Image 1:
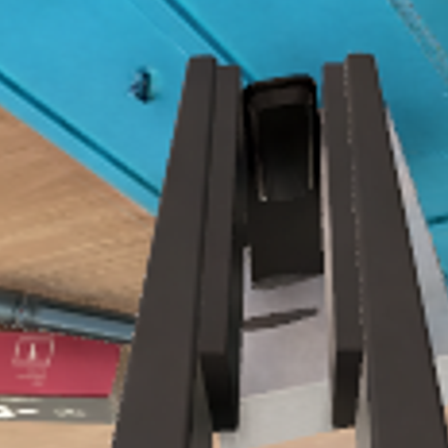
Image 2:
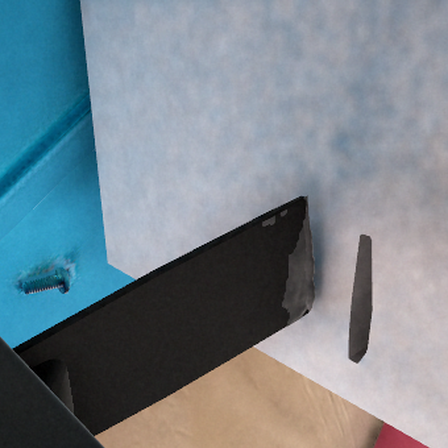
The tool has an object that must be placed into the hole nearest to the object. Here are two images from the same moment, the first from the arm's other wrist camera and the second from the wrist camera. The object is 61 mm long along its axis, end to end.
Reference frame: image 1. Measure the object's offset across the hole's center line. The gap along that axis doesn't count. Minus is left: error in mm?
2.6 mm
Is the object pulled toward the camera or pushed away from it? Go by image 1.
pushed
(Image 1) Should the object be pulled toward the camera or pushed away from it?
pulled
